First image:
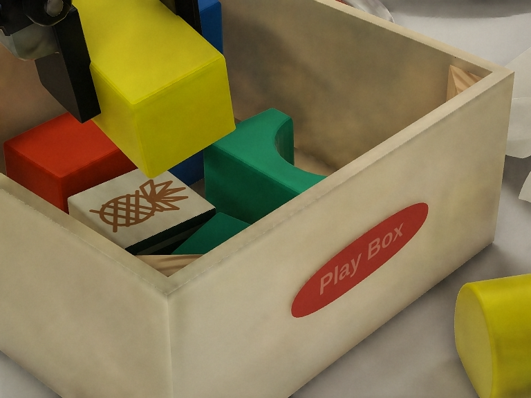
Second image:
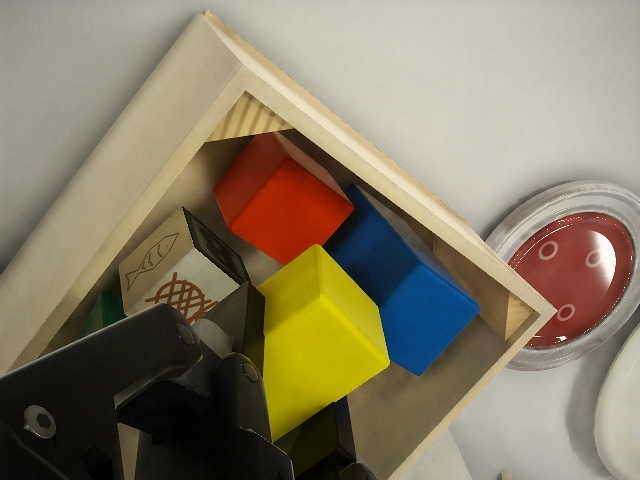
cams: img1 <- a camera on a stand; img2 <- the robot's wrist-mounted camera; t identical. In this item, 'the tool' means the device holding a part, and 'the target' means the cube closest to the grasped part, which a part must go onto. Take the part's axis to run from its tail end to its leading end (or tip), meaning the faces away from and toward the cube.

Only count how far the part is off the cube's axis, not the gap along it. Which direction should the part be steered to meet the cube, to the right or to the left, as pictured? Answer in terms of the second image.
It should be steered to the left.
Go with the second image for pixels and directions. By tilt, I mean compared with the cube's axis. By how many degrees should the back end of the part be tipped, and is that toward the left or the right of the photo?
13°, toward the right.
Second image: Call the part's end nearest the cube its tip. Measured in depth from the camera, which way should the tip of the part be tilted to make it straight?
Toward the camera
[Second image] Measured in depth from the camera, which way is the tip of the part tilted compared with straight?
Away from the camera
